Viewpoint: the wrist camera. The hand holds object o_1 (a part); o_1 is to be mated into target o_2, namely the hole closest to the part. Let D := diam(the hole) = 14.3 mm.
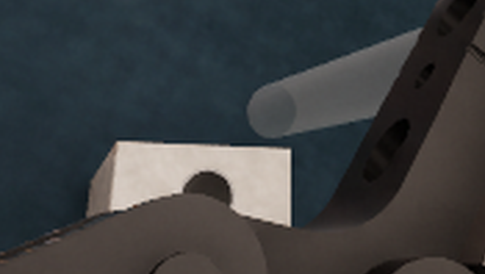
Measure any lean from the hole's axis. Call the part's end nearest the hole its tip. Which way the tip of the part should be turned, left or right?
It should be turned to the right.

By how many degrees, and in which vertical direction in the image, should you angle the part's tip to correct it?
11° down

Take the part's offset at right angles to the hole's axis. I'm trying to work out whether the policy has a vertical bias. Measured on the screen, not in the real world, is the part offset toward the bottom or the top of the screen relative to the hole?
Top

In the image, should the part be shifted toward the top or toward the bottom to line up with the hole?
Toward the bottom

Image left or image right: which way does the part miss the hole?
Image left

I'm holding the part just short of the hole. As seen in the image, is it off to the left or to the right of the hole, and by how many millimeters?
To the left, 4 mm
